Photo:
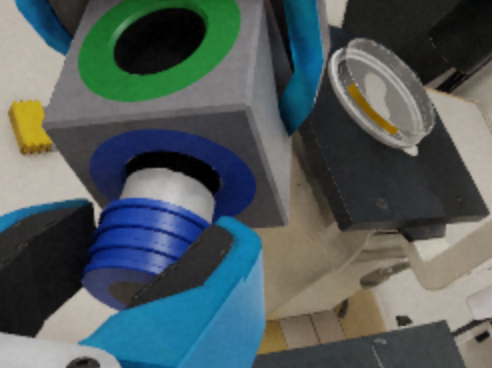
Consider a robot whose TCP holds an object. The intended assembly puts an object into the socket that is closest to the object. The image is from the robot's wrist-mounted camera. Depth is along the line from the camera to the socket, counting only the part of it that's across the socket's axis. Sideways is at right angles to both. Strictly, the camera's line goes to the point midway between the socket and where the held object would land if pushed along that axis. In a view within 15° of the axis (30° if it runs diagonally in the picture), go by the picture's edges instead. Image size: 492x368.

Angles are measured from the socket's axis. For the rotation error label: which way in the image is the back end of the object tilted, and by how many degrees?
Left, 5°
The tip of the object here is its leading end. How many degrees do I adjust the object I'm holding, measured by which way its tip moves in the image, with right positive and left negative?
-5°
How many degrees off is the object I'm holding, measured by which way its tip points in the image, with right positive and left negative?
5°
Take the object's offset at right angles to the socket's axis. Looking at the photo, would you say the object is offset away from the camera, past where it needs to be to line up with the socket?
Yes
